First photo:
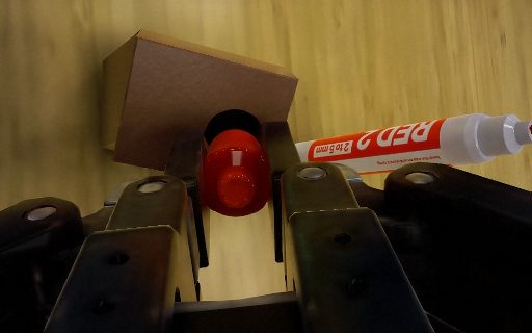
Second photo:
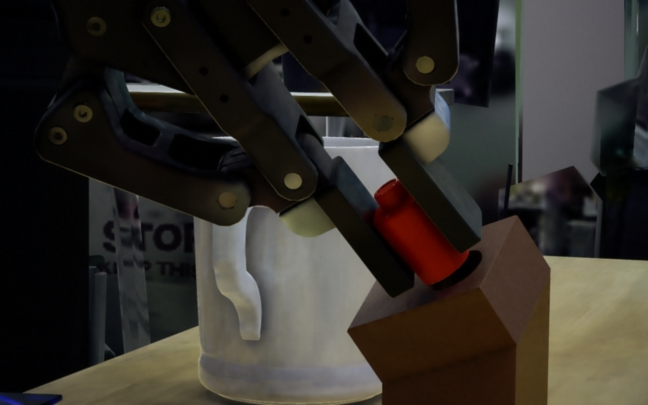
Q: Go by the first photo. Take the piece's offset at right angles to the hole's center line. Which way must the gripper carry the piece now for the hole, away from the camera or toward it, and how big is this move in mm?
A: Toward the camera, 3.5 mm.
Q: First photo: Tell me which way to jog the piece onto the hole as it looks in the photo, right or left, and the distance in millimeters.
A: Right, 1.2 millimeters
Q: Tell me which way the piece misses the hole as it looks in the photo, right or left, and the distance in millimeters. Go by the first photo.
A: Left, 1.2 millimeters
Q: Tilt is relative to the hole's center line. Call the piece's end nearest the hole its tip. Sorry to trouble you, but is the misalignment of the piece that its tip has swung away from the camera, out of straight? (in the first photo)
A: Yes
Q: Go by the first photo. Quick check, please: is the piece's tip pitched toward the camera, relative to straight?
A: No
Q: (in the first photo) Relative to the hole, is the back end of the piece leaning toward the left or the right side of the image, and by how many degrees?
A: Toward the left side, 4 degrees
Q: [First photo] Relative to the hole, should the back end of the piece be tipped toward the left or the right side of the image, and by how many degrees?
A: Toward the right side, 4 degrees
